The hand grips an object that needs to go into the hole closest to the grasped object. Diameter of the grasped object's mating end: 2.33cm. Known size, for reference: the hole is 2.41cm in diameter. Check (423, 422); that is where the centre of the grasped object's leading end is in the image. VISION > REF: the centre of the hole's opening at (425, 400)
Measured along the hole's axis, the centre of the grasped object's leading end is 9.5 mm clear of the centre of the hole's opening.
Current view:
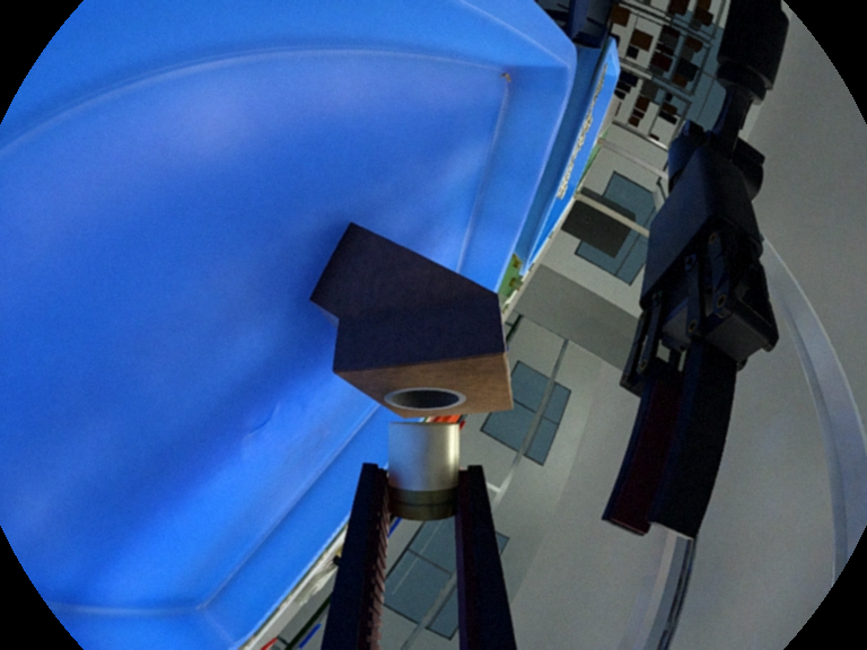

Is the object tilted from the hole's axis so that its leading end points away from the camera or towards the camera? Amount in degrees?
14° towards
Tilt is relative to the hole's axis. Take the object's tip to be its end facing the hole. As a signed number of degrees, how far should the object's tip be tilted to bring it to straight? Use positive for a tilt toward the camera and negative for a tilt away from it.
-14°
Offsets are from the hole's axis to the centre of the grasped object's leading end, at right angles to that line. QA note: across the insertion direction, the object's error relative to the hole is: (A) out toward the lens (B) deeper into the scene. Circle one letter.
A
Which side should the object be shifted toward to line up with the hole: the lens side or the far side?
the far side
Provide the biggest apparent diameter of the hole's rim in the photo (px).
68
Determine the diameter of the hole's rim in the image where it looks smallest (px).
19
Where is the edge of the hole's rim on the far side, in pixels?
(425, 408)
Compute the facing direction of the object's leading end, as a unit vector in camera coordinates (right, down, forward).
[0.00, -0.96, 0.26]
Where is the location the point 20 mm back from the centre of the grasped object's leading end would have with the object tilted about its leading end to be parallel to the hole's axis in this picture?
(424, 483)
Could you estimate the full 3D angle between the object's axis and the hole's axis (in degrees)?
14
